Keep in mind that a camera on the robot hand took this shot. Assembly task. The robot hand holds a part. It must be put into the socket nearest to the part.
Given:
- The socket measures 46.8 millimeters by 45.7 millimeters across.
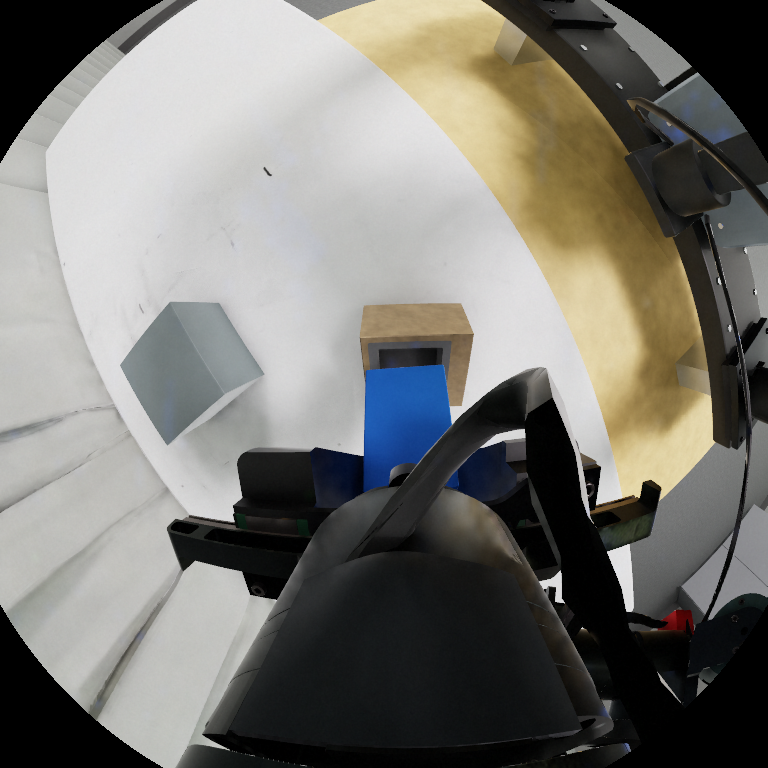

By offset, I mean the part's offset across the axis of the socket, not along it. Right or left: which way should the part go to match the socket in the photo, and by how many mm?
Right, 2.7 mm

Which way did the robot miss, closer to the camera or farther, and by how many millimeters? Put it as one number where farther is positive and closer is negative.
-13.9 mm

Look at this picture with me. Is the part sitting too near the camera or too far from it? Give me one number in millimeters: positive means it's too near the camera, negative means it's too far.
+13.9 mm

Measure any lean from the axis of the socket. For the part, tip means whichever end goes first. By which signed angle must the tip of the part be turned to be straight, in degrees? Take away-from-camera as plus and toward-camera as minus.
+14°

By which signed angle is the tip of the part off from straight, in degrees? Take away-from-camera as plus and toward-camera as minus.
-14°

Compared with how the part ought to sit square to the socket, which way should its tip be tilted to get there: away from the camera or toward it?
Away from the camera

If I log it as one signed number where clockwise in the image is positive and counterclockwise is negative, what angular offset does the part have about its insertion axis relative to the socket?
-4°

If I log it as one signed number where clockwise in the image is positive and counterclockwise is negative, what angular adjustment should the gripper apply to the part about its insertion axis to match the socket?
4°

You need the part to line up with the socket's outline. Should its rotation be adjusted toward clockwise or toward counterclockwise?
It should be adjusted toward clockwise.
